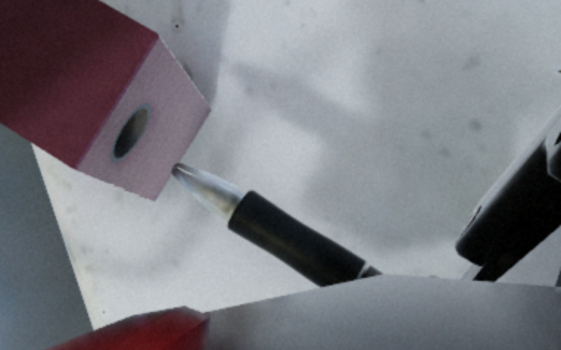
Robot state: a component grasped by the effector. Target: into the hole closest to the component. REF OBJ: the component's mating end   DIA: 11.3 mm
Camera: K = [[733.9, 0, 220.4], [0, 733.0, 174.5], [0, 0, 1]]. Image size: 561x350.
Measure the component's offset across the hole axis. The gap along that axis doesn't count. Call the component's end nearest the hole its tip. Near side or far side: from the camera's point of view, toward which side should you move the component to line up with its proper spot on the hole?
Near side

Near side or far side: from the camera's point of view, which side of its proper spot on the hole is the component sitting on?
Far side

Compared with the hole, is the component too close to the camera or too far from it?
Too far

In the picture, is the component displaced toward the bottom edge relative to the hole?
Yes

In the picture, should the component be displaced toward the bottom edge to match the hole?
No
